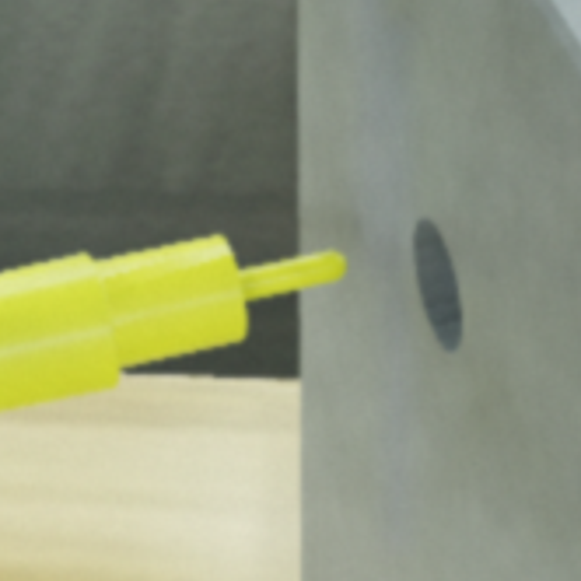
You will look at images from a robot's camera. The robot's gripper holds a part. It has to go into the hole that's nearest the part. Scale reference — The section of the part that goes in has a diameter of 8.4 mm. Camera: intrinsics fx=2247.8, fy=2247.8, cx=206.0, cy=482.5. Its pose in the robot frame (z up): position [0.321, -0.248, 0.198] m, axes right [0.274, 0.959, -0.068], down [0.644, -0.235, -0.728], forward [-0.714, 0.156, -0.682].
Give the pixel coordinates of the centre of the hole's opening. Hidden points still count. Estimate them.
[437, 285]
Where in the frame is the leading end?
[345, 262]
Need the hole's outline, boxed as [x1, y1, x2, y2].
[413, 217, 462, 352]
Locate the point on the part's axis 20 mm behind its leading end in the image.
[103, 315]
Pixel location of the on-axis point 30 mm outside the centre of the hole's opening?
[58, 374]
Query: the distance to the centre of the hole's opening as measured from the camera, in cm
17.4 cm
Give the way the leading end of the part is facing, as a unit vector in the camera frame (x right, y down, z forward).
[0.96, -0.22, 0.19]
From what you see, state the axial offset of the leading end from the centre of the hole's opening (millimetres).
5 mm
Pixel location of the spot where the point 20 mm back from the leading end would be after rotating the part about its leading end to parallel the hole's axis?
[103, 319]
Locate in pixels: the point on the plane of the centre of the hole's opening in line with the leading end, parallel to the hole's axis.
[401, 250]
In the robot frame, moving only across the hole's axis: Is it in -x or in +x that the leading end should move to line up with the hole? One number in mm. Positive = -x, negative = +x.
-8
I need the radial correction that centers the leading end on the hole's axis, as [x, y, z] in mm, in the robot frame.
[8.4, 0.0, 2.6]
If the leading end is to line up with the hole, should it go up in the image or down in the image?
down
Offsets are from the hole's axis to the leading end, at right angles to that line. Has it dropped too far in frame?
No
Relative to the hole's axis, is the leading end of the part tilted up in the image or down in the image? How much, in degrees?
down, 1°
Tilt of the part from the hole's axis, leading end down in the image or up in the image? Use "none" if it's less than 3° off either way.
none
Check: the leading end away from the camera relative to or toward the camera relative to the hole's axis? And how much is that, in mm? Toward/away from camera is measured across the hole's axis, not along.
away, 8 mm
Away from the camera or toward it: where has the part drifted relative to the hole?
Away from it
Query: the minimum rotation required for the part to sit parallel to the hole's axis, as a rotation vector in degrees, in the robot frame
[2, 0, -1]
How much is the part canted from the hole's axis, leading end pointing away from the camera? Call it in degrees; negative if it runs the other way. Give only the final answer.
+2
